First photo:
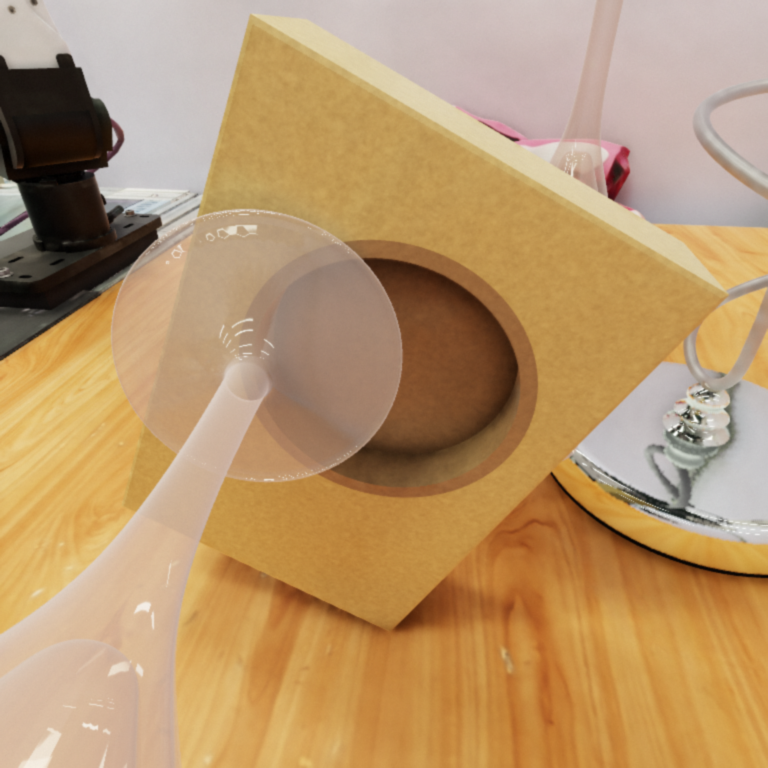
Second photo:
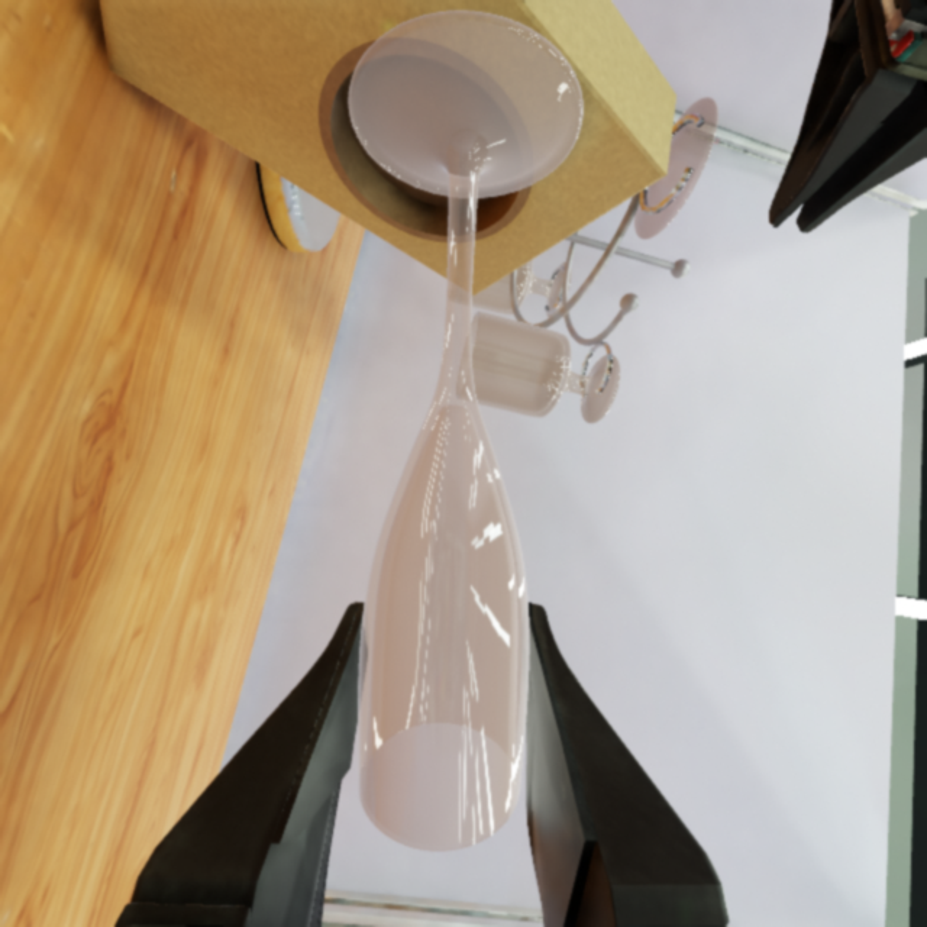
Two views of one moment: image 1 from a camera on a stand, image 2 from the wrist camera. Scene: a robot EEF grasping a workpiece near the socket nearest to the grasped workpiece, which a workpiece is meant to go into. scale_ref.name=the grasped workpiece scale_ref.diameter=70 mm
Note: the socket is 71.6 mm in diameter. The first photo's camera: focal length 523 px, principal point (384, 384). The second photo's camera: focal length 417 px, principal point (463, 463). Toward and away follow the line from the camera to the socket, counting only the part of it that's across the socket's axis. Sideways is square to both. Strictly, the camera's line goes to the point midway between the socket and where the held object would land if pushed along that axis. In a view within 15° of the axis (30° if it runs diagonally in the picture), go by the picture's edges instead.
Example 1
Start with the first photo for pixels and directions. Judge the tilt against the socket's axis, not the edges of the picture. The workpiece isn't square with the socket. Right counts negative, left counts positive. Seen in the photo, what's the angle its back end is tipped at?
-6°
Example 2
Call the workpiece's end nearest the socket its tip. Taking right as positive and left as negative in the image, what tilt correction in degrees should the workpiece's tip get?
6°
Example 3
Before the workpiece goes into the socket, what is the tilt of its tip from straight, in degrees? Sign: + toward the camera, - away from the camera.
-16°
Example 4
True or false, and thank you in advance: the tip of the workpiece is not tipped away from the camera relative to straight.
False
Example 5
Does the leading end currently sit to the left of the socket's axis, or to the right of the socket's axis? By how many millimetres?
31 mm left
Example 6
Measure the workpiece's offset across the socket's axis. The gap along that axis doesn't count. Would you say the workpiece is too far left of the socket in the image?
Yes
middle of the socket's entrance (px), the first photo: (381, 388)
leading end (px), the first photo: (260, 357)
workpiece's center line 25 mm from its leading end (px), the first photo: (238, 398)
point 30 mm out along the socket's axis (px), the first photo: (355, 462)
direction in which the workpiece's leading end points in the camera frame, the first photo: [-0.03, -0.38, 0.92]
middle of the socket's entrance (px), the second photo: (427, 165)
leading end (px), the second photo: (465, 123)
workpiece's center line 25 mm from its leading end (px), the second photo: (462, 207)
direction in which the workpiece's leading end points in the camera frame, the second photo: [0.04, -1.00, -0.06]
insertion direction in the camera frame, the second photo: [0.19, -0.96, 0.19]
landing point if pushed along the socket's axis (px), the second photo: (471, 99)
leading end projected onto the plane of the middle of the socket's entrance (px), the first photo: (274, 339)
